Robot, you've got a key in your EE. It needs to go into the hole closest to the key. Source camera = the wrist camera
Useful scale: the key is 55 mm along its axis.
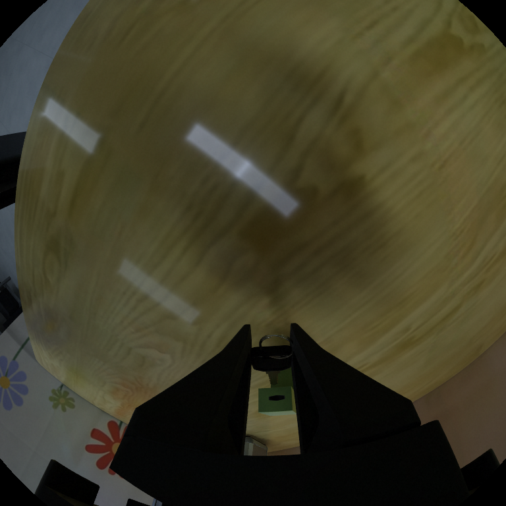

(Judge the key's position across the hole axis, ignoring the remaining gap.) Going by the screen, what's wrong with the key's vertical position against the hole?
It's high

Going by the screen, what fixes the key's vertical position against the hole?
Bring it lower

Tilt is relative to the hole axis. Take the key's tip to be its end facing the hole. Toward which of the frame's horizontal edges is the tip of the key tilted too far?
Toward the bottom edge

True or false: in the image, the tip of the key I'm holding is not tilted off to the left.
False

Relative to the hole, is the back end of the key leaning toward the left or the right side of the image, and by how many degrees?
Toward the right side, 7 degrees

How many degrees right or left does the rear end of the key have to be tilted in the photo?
7° left.
